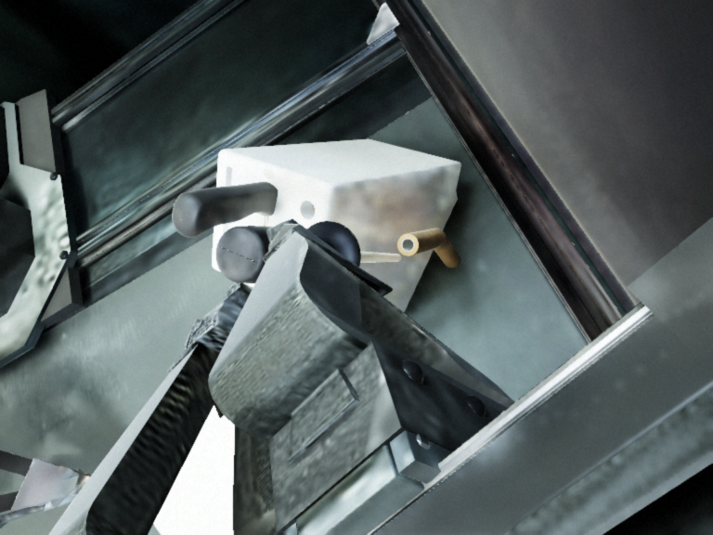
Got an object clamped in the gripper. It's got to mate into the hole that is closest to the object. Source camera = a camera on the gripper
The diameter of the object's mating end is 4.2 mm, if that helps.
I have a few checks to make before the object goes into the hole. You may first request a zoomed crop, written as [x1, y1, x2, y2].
[340, 200, 440, 300]
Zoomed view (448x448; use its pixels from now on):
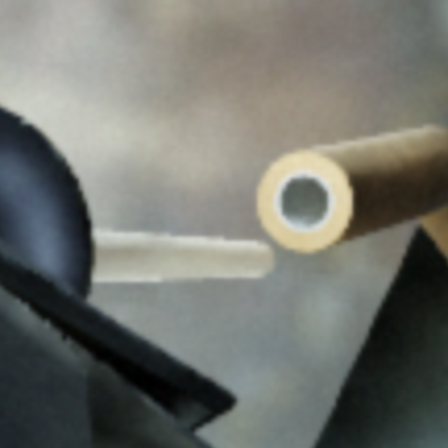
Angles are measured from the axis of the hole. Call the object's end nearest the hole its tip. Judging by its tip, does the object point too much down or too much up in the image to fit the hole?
down
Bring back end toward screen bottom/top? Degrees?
Toward screen bottom, 6°
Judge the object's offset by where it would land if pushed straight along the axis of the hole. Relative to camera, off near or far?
Far
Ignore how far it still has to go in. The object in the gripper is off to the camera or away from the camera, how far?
Away from the camera, 5.6 mm.
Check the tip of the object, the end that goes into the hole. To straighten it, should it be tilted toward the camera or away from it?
Toward the camera
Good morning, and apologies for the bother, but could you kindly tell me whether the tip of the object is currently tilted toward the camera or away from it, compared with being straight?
Away
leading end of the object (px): (261, 259)
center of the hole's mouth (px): (304, 201)
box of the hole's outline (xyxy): [279, 175, 329, 228]
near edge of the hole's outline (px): (328, 194)
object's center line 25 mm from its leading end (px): (183, 258)
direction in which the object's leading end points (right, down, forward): [0.38, -0.01, 0.93]
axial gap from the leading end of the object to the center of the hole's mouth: 2.6 mm
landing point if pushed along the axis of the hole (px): (268, 257)
